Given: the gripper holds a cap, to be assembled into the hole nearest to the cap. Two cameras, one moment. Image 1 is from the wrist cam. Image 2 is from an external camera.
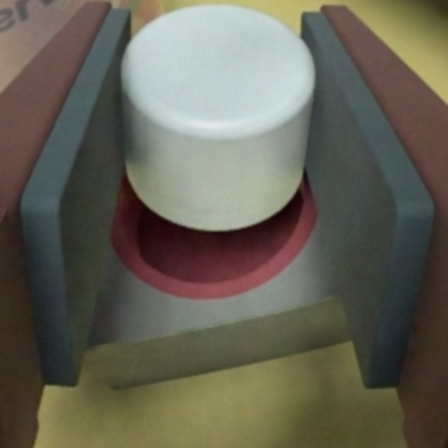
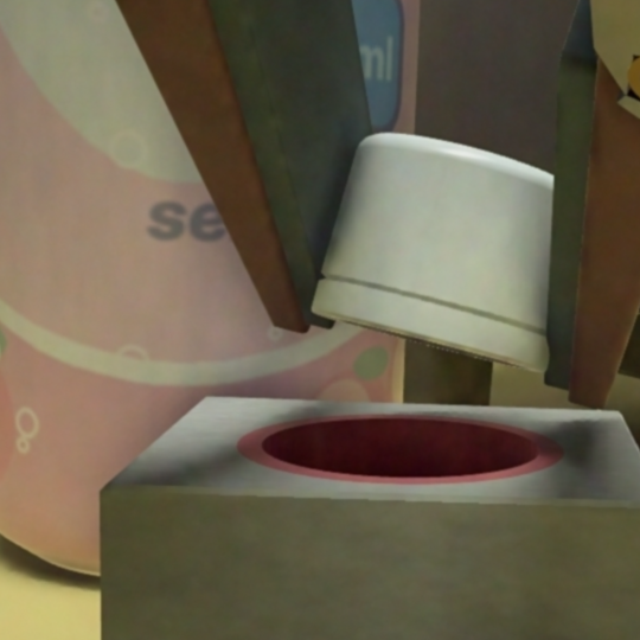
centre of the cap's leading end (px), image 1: (214, 159)
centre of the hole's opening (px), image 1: (210, 194)
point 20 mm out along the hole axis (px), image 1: (186, 131)
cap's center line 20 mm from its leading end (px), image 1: (218, 58)
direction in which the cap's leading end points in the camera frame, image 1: [0.00, 0.72, 0.70]
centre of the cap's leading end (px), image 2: (429, 343)
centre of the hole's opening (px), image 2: (402, 445)
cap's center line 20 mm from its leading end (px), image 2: (474, 166)
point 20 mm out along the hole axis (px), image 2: (407, 265)
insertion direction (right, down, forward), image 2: [-0.04, 0.99, 0.16]
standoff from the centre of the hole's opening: 11.6 mm
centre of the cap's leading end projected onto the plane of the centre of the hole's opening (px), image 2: (425, 447)
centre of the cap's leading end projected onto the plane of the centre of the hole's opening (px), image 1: (226, 193)

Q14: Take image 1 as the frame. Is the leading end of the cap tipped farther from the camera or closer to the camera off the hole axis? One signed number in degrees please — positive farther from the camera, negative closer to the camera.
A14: -8

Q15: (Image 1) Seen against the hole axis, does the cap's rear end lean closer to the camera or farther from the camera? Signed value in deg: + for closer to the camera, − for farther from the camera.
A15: -8

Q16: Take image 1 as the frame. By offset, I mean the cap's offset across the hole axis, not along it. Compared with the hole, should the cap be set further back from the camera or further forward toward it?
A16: Further back

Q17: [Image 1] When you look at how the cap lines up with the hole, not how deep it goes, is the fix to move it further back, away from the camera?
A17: Yes

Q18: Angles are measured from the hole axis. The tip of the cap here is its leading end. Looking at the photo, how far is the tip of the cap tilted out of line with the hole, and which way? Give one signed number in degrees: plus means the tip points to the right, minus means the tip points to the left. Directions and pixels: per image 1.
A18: -14°
